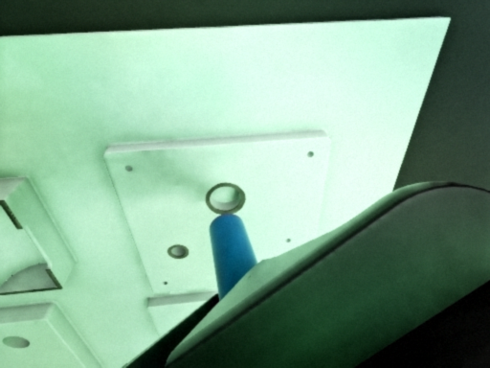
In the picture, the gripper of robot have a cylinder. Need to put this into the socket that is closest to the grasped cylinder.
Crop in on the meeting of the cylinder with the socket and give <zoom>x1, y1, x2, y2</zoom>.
<zoom>140, 160, 330, 350</zoom>
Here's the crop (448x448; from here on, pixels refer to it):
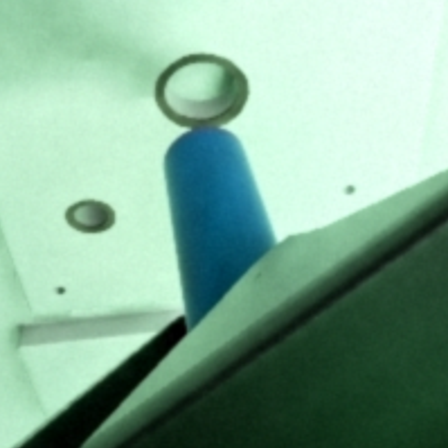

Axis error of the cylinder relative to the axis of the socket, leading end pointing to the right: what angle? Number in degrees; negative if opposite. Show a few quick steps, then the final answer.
Leading end at (204, 161)
30 mm back along its center line: (233, 272)
If it were straight, that would be at (213, 296)
The difference has a component of 21.0 px to the right
At about 6.55 px/mm, that's 21.0 / 6.55 = 3.2 mm
Its back end leans asin(3.2 / 30) = 6° that way, so its leading end points to the left
Answer: -6

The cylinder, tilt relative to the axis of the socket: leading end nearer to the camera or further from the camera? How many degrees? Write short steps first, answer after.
If it were straight, the cylinder would be seen about 44° from end-on
It's seen about 35° from end-on
Its back end leans 44 - 35 = 9° nearer to the camera, so its leading end points further from the camera
Answer: Further, 9°

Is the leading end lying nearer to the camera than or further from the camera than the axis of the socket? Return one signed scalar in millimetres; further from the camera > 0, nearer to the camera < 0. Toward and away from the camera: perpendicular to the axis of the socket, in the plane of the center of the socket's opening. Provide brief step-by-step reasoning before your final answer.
Leading end at (204, 161), socket at (201, 92)
Gap along the axis ≈ 28.1 mm
Pushed straight in, it lands at (198, 75)
Its miss has a component of 17.9 px nearer to the camera
Scale that way ≈ 3.5 px/mm
Offset = 17.9 / 3.5 = 5.1 mm
Answer: -5.1
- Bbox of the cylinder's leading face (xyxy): [162, 124, 245, 195]
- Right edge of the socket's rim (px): (238, 90)
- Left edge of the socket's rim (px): (164, 95)
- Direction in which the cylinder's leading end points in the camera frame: [-0.20, -0.42, 0.89]
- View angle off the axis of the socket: 38°
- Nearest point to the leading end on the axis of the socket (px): (208, 180)
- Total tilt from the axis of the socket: 11°
